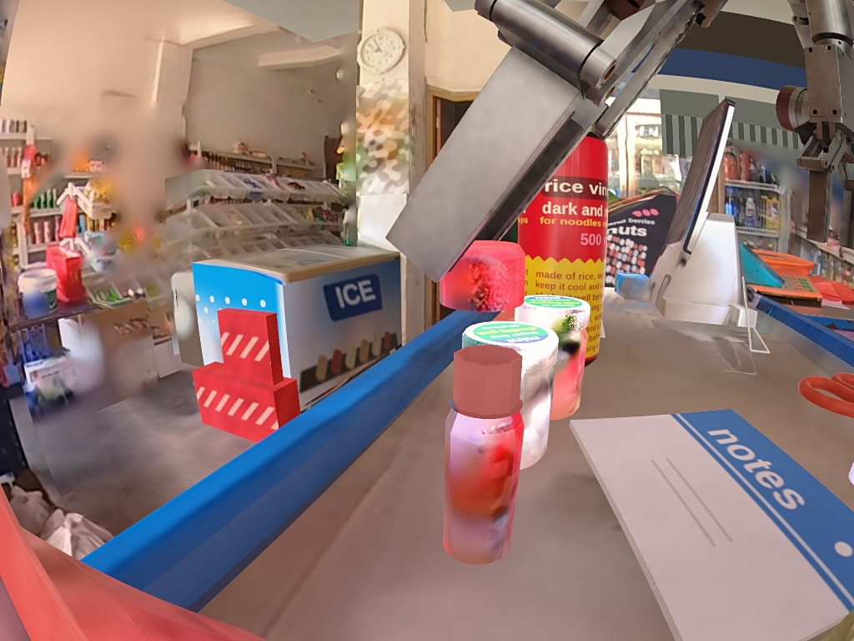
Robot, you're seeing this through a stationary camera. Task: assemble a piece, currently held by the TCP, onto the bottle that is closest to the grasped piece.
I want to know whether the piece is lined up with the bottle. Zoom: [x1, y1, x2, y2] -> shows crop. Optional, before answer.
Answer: [410, 220, 600, 410]
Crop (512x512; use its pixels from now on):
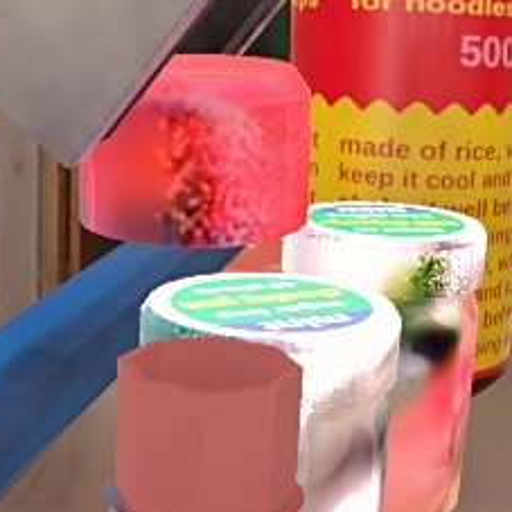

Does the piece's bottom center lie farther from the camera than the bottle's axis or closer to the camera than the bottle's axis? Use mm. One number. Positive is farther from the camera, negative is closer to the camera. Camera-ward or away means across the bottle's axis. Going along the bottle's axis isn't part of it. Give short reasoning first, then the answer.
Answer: Bottom at (193, 218), bottle at (210, 363)
Gap along the axis ≈ 17.8 mm
Pushed straight on, it lands at (190, 352)
Its miss has a component of 9.7 px farther from the camera
Scale that way ≈ 2.42 px/mm
Offset = 9.7 / 2.42 = 4.0 mm
=> 4.0

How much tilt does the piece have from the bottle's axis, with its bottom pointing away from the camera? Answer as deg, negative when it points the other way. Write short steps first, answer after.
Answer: If it were straight, the piece would be seen about 79° from end-on
It's seen about 75° from end-on
Its upper end leans 79 - 75 = 4° closer to the camera, so its bottom points farther from the camera
=> 4

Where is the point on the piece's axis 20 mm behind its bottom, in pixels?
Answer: (193, 61)

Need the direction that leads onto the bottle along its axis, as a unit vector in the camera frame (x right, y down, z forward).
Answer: [0.01, 0.97, 0.24]

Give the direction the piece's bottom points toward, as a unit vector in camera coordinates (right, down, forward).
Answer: [0.03, 0.95, 0.30]

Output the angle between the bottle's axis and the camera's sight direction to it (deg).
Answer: 72 deg

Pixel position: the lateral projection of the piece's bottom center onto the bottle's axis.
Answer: (214, 225)

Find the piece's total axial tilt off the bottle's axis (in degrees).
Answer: 4 deg
